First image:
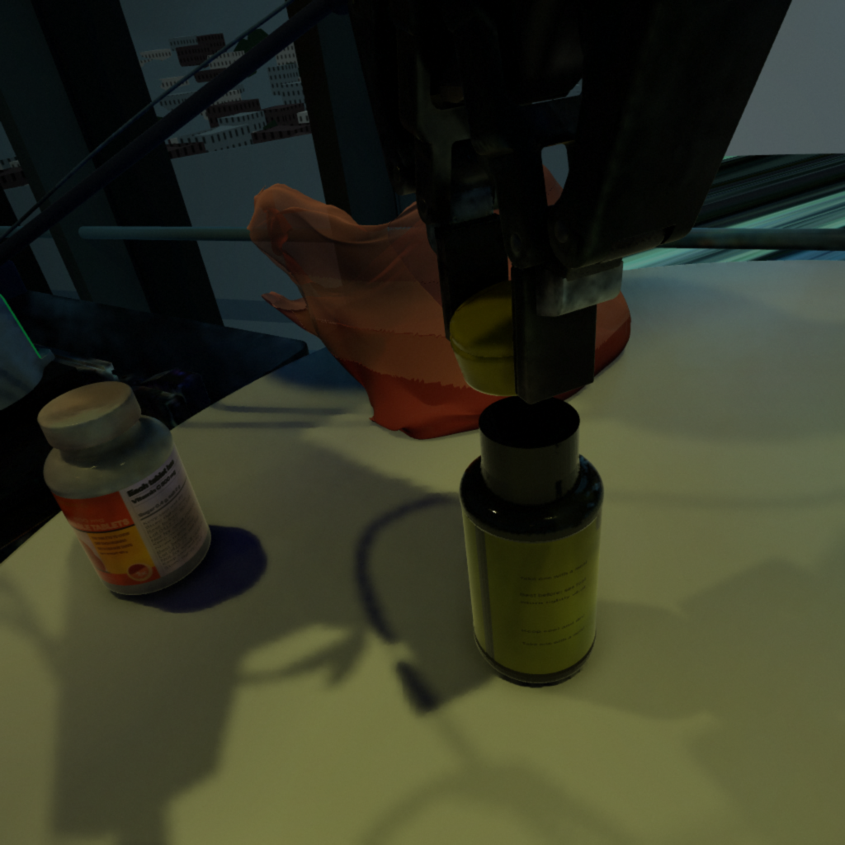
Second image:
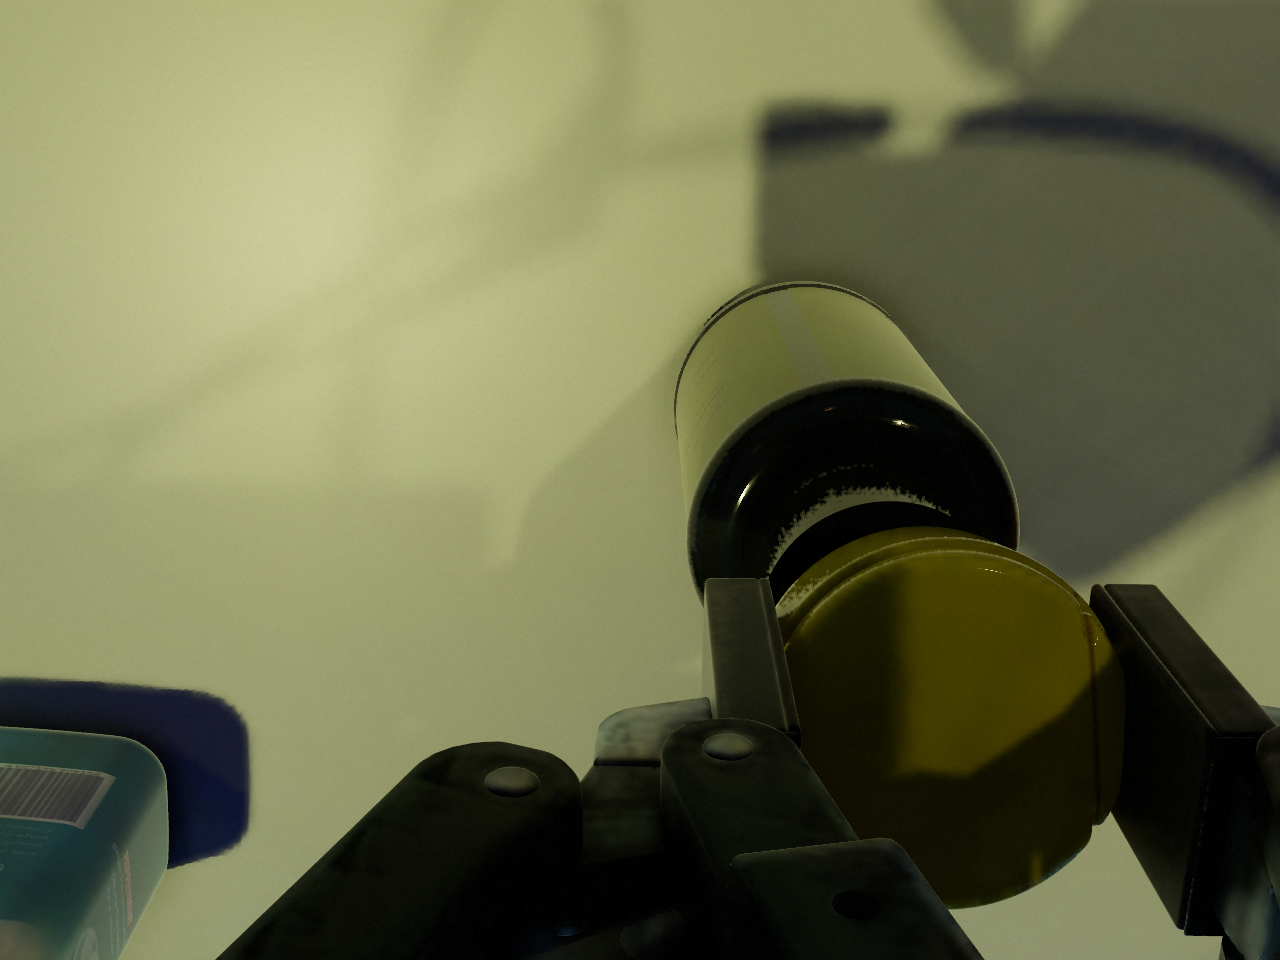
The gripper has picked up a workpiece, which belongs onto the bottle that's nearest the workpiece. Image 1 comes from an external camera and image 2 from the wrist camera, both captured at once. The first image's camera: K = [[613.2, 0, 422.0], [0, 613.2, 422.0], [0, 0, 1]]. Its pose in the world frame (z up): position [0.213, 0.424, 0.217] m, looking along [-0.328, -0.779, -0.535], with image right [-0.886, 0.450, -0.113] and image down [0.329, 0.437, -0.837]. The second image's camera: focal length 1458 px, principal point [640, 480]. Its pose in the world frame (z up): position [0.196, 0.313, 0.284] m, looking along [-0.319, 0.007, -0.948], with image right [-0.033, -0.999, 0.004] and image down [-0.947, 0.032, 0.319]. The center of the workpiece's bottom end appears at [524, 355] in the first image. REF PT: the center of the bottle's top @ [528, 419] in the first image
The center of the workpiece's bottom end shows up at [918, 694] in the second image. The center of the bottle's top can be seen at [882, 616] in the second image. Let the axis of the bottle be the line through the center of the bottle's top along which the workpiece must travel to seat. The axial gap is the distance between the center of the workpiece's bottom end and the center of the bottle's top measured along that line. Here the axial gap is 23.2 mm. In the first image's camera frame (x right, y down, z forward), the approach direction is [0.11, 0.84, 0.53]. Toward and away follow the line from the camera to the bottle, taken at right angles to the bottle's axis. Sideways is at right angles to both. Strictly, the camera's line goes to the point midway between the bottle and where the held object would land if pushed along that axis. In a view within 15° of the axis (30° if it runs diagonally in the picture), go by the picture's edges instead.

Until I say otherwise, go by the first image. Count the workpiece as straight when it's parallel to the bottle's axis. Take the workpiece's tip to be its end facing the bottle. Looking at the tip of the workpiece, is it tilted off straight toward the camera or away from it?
Away

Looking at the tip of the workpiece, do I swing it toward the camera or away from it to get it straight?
Toward

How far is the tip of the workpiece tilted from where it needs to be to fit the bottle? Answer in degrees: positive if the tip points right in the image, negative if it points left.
+10.5°

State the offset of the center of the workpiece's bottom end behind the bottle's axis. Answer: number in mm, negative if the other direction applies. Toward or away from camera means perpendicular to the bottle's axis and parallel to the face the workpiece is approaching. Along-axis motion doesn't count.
0.1
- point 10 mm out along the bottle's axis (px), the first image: [527, 393]
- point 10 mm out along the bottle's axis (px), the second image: [895, 648]
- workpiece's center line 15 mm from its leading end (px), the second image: [947, 731]
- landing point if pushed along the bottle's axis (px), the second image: [885, 613]
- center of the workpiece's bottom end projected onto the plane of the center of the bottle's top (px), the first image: [526, 419]
